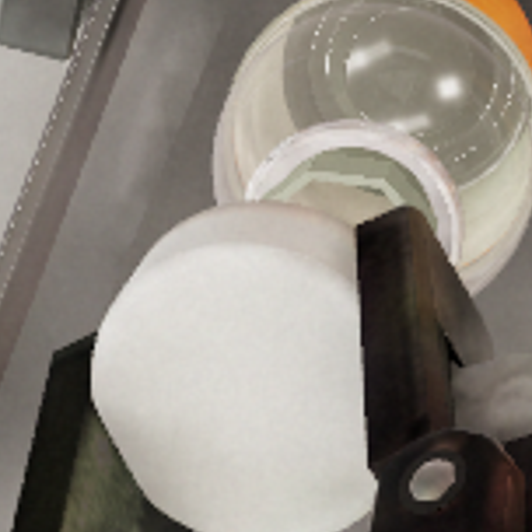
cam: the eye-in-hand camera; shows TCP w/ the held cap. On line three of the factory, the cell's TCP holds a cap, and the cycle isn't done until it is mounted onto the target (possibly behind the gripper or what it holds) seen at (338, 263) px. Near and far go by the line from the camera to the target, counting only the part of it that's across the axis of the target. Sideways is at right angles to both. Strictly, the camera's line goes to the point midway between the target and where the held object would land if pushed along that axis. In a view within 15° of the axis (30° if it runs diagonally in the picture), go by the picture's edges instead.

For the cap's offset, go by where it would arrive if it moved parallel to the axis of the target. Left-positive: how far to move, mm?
-3.8 mm
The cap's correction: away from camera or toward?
Away from the camera.
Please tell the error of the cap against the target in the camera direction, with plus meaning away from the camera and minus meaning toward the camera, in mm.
-7.0 mm
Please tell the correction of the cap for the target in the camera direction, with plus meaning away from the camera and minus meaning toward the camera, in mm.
+7.0 mm
